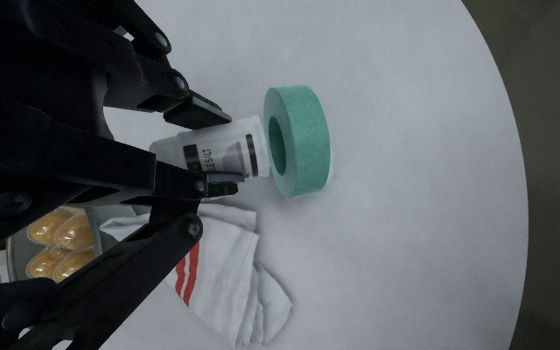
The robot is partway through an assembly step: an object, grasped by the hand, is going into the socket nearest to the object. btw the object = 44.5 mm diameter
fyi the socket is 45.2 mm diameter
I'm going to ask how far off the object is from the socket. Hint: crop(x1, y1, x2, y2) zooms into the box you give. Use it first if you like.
crop(100, 50, 310, 260)
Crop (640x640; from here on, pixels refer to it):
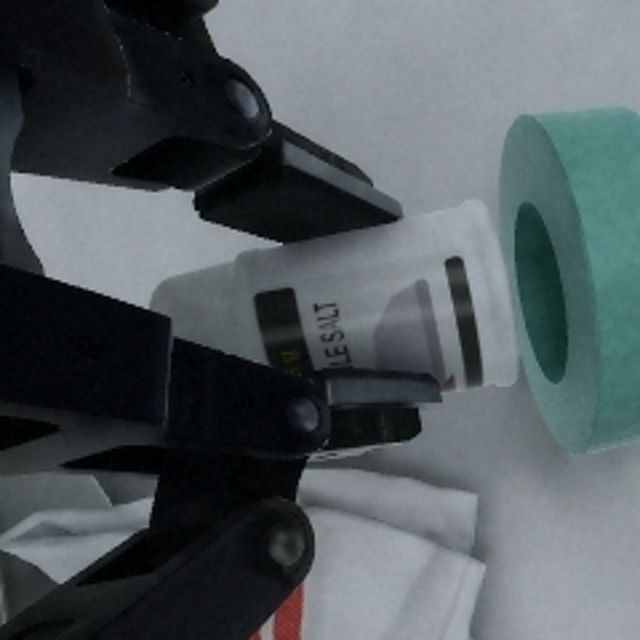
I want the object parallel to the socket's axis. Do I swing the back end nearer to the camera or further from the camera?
nearer
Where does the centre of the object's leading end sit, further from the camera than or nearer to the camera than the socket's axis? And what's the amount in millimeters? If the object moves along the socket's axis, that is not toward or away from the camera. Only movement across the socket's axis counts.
Hard to tell from this view: somewhere between 4.0 mm nearer and 8.0 mm further. I'd look again from closer, or from another side.
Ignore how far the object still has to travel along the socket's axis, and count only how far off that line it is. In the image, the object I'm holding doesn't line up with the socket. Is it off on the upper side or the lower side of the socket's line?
upper
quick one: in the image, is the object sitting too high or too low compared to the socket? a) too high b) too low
a
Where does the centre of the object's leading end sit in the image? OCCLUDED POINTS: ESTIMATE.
[498, 294]
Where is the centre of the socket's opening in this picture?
[538, 295]
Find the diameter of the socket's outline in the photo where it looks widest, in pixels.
185
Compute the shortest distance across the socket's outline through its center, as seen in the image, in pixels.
44
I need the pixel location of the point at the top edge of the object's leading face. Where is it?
[481, 199]
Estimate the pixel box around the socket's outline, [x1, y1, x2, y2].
[514, 201, 567, 383]
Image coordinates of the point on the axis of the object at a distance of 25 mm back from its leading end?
[392, 312]
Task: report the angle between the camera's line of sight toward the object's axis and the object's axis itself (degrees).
83
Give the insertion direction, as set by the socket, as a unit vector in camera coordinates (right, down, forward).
[0.95, -0.20, 0.23]
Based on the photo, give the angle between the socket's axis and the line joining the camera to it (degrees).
76
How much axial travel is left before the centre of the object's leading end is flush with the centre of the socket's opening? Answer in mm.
9.9 mm
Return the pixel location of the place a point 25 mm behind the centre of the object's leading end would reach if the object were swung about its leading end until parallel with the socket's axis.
[392, 311]
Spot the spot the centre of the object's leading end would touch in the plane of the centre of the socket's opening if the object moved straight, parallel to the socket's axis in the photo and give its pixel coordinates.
[538, 287]
